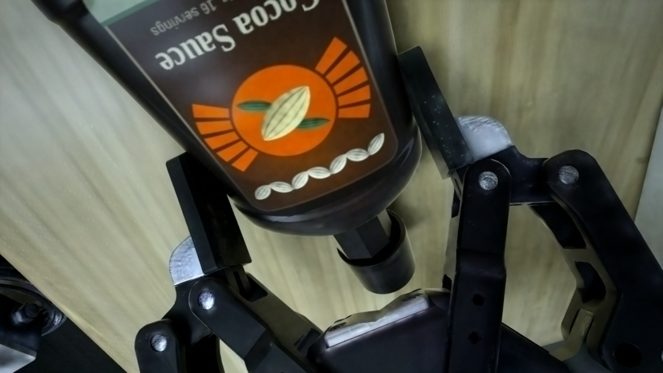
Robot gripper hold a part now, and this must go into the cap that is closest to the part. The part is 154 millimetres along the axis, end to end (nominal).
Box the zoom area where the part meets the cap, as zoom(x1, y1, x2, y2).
zoom(230, 60, 500, 330)
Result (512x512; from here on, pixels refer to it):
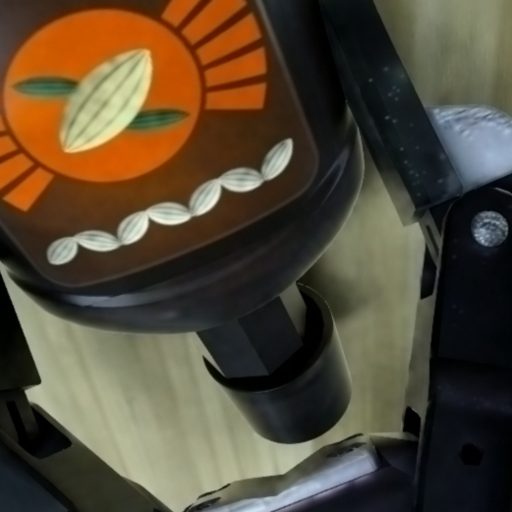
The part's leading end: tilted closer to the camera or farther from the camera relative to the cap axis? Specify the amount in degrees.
2° farther
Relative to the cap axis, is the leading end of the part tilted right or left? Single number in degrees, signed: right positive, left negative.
1
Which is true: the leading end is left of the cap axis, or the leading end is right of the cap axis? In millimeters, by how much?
2.1 mm left
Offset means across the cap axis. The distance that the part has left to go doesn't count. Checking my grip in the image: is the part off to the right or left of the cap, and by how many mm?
Left, 2.1 mm
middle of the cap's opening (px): (265, 333)
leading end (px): (253, 330)
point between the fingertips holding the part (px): (108, 62)
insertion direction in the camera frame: [0.36, 0.67, 0.65]
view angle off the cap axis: 41°
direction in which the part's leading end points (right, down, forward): [0.37, 0.63, 0.68]
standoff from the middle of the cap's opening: 3.2 mm
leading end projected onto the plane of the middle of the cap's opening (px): (257, 338)
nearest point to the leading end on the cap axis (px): (261, 324)
